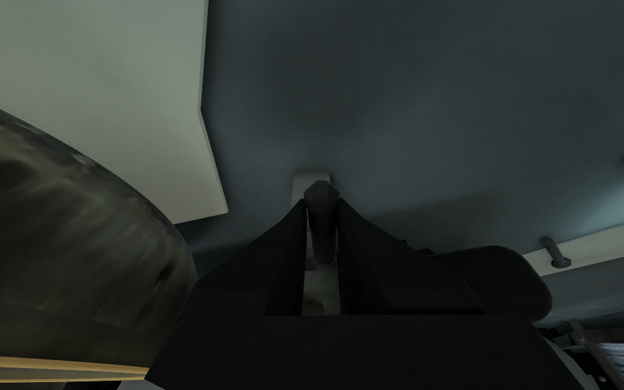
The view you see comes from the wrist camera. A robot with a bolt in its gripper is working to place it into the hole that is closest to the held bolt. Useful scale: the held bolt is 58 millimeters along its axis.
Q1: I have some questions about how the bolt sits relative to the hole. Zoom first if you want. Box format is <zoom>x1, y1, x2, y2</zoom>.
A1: <zoom>280, 180, 380, 280</zoom>
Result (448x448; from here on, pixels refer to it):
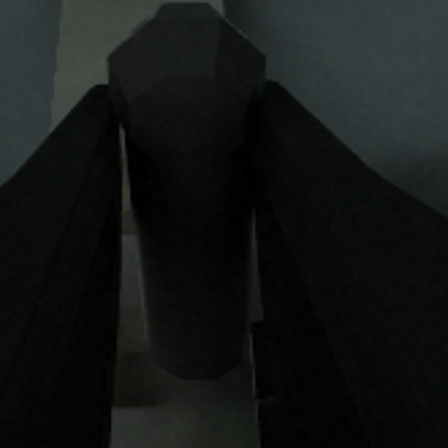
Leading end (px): [197, 335]
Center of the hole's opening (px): [136, 354]
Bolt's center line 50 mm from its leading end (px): [188, 74]
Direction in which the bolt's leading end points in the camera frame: [0.06, 0.79, 0.61]
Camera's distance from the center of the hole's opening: 14.7 cm
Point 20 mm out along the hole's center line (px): [125, 289]
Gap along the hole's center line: 5.9 mm
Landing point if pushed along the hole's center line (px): [198, 353]

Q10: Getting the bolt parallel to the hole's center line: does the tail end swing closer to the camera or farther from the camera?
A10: Closer

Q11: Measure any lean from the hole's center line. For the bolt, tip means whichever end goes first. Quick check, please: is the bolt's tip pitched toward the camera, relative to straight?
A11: Yes

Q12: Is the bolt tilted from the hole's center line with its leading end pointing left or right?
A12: Left

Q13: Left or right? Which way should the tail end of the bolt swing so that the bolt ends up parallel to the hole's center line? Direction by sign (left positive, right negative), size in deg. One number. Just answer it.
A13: 2

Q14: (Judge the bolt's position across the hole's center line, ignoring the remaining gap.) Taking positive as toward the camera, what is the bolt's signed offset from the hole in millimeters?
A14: +1.2 mm

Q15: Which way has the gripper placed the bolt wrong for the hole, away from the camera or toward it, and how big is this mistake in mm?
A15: Toward the camera, 1.2 mm.
